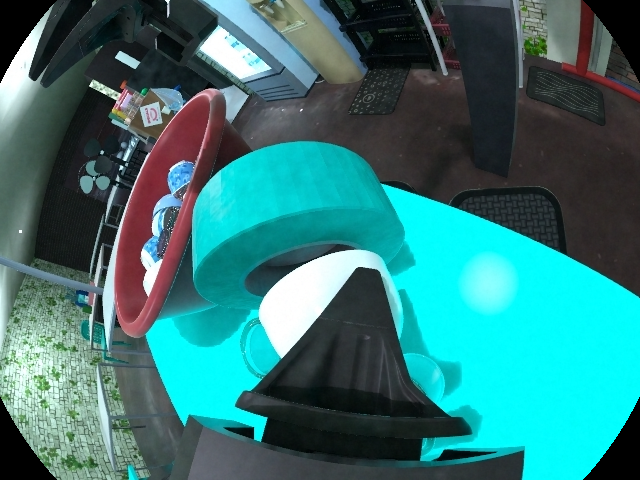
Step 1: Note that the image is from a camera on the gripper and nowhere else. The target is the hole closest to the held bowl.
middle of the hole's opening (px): [304, 275]
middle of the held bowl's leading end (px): [325, 297]
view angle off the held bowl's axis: 63°
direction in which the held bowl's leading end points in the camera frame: [-0.38, -0.67, 0.64]
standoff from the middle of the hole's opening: 23.7 mm
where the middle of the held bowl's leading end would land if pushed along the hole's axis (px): [315, 263]
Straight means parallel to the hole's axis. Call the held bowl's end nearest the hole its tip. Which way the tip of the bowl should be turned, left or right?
It should be turned to the right.
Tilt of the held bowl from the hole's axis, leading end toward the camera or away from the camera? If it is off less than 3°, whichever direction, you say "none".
away
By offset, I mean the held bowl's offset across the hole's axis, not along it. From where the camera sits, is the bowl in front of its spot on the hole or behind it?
in front
